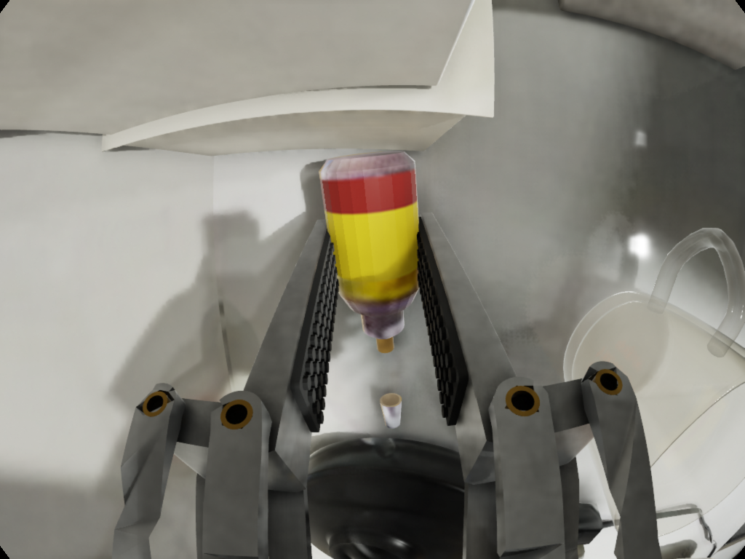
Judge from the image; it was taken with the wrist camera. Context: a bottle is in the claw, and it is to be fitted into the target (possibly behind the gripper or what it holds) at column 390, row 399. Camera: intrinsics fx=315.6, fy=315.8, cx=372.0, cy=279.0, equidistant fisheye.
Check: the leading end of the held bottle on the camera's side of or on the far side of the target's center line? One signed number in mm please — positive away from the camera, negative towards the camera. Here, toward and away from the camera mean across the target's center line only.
0
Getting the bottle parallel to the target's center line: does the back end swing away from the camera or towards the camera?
away
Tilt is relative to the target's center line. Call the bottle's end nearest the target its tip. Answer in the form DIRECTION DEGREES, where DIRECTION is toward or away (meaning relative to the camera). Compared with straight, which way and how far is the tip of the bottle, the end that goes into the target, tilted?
away 8
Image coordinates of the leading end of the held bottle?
x=385, y=347
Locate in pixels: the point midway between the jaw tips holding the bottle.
x=376, y=243
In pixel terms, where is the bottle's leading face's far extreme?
x=385, y=342
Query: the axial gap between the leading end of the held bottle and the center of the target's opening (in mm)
30 mm
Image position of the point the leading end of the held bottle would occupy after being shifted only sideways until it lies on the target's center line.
x=386, y=347
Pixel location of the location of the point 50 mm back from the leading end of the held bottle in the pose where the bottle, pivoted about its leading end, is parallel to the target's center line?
x=375, y=234
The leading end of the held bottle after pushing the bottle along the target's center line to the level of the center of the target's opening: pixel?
x=390, y=399
